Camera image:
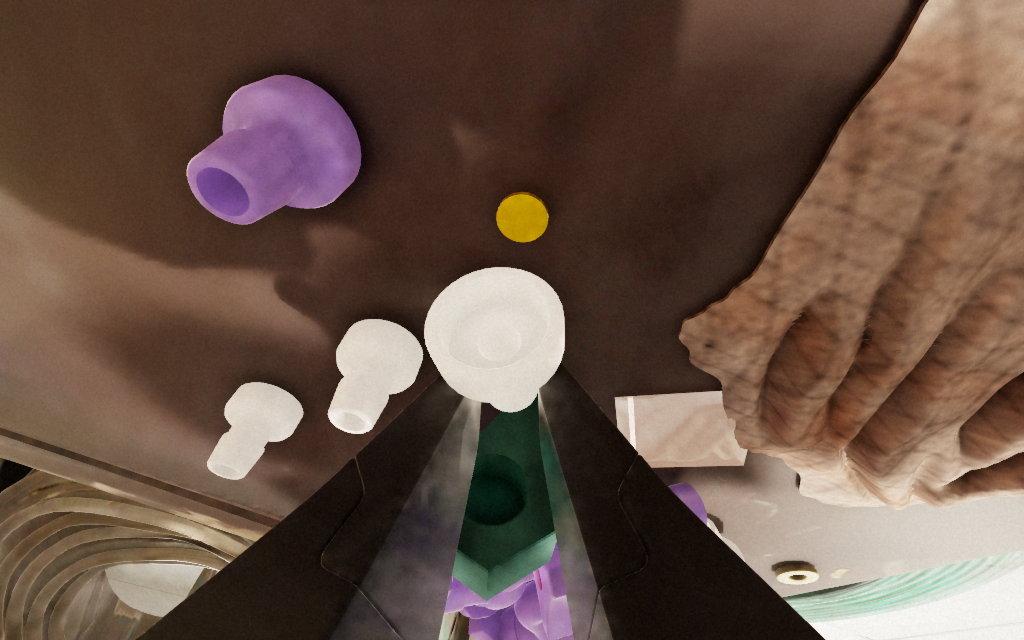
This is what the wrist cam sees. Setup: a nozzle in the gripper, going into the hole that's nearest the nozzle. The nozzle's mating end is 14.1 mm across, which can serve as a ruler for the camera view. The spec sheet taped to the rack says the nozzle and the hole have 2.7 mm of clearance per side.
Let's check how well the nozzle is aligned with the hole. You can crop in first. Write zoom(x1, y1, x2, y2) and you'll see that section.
zoom(280, 200, 680, 600)
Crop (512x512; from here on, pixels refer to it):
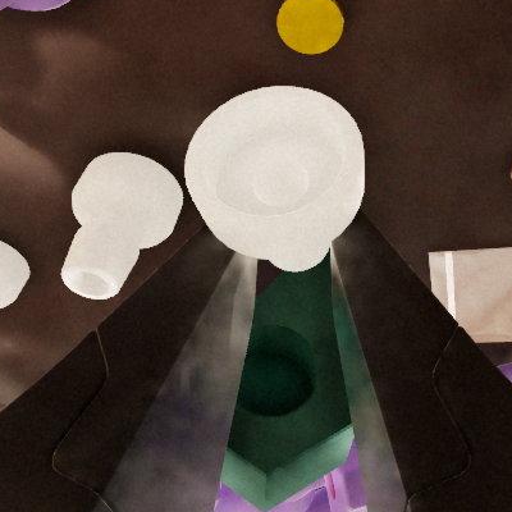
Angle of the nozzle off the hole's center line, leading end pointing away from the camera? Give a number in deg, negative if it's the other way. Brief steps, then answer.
If it were straight, the nozzle would be seen about 40° from end-on
It's seen about 26° from end-on
Its back end leans 40 - 26 = 14° toward the camera, so its leading end points away from the camera
So: 14
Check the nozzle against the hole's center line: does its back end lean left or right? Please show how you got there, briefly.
Leading end at (297, 240)
20 mm back along its center line: (280, 182)
If it were straight, that would be at (304, 157)
The difference has a component of 21.5 px left
At about 6.62 px/mm, that's 21.5 / 6.62 = 3.2 mm
Its back end leans asin(3.2 / 20) = 9° that way, so its leading end points right
So: Left
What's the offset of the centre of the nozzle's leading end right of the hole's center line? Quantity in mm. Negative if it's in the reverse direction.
3.2
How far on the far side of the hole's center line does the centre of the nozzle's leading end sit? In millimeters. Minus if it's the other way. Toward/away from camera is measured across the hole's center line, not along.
8.1
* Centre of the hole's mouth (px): (271, 367)
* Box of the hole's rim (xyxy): [224, 325, 318, 416]
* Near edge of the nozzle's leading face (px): (296, 273)
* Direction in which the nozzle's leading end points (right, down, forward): [0.12, 0.57, 0.81]
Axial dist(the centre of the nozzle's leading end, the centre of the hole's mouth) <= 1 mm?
No
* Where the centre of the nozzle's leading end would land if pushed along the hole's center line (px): (289, 332)
